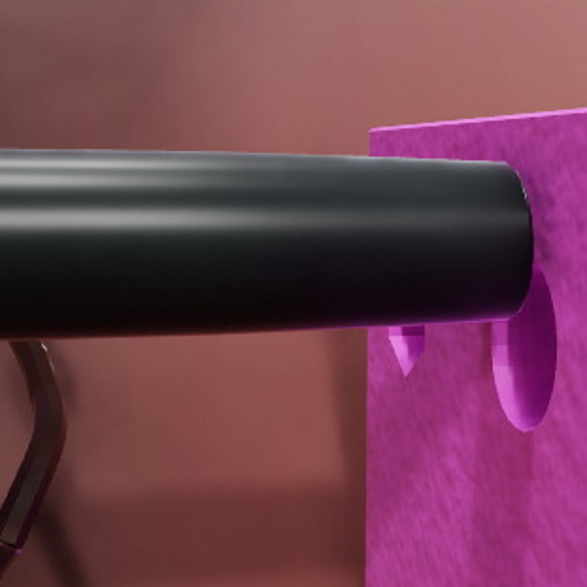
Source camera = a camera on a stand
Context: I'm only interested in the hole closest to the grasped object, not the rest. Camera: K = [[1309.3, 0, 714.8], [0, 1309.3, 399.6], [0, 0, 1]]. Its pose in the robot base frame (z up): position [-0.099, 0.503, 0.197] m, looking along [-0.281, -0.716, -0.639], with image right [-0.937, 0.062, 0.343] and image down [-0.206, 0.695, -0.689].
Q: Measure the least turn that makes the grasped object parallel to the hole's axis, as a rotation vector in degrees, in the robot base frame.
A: [1, -3, 1]

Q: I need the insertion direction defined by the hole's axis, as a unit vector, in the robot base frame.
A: [-0.95, -0.33, 0.00]
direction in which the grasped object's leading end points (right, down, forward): [0.89, -0.06, 0.46]
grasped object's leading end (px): [509, 241]

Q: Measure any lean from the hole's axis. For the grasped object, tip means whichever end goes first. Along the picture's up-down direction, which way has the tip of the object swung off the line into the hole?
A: Upward

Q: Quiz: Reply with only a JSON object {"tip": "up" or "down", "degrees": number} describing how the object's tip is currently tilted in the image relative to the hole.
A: {"tip": "up", "degrees": 2}
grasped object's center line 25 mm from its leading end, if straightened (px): [304, 235]

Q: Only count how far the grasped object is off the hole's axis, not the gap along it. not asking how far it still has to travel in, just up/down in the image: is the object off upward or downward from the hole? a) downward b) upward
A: b

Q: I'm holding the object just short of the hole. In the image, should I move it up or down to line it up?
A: down

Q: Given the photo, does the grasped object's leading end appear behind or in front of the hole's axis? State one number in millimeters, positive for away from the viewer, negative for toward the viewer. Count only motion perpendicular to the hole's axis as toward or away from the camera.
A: +2.6

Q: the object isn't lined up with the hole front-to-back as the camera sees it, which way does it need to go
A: forward, toward the camera
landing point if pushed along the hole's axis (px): [514, 241]

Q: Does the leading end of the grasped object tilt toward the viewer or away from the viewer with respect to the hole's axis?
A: toward

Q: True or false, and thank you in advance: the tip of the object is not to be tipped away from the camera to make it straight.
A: False
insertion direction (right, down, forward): [0.87, -0.03, 0.50]
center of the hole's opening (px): [522, 343]

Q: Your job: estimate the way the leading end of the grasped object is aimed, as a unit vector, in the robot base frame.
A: [-0.95, -0.32, 0.06]

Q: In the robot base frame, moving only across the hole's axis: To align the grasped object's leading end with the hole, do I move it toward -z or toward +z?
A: -z
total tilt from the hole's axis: 3 degrees
